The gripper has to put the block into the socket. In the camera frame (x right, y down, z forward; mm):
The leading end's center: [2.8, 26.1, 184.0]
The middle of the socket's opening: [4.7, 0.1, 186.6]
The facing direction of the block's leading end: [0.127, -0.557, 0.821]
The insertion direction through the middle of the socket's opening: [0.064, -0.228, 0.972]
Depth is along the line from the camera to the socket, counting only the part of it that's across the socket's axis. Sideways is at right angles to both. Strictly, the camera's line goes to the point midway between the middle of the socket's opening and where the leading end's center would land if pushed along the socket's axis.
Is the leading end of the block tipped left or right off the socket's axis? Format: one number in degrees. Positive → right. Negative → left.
+1
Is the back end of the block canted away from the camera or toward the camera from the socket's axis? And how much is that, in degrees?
Away, 21°
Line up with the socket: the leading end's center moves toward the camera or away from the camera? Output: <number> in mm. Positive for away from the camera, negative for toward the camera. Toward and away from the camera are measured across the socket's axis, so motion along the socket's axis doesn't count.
-24.6
